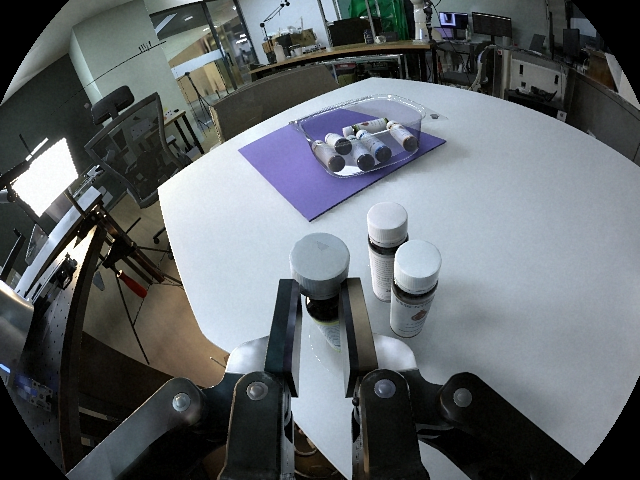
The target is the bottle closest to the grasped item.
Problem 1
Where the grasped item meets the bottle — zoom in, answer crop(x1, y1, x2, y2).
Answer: crop(270, 230, 370, 330)
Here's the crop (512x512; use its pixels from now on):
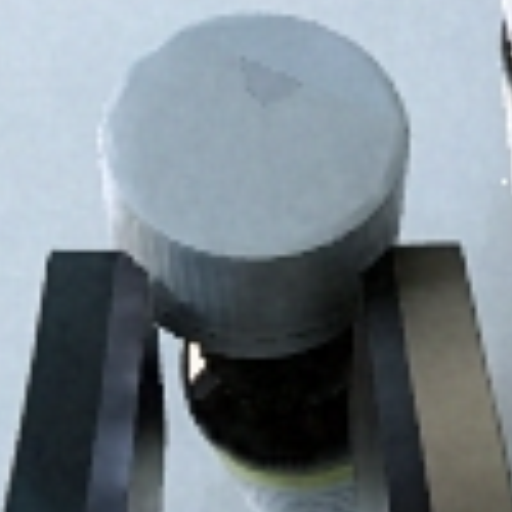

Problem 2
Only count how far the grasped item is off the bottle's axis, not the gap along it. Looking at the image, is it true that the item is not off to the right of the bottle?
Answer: No

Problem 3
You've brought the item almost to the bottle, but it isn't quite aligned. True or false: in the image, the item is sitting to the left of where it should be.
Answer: False

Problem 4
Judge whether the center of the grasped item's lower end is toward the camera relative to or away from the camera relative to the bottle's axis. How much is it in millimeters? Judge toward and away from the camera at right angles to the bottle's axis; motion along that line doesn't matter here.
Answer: Toward, 4 mm

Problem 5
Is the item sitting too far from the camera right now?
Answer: No

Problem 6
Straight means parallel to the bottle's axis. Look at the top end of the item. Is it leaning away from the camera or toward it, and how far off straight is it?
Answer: Toward the camera, 6.5 degrees

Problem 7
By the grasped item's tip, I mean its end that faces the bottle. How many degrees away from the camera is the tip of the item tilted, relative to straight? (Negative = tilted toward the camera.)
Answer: 6.5°

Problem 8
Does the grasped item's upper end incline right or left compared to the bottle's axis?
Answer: Right

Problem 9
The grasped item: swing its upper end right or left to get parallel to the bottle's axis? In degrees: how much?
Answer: Left, 11.8°
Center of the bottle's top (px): (277, 306)
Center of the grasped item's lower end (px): (255, 232)
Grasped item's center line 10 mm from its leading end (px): (254, 157)
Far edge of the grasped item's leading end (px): (211, 126)
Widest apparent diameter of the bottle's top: 180 px
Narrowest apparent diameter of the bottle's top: 151 px
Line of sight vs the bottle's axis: 32.5°
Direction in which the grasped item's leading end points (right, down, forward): [0.00, 0.65, 0.76]
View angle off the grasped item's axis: 31.7°
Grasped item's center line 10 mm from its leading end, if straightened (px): (221, 155)
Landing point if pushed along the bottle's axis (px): (299, 335)
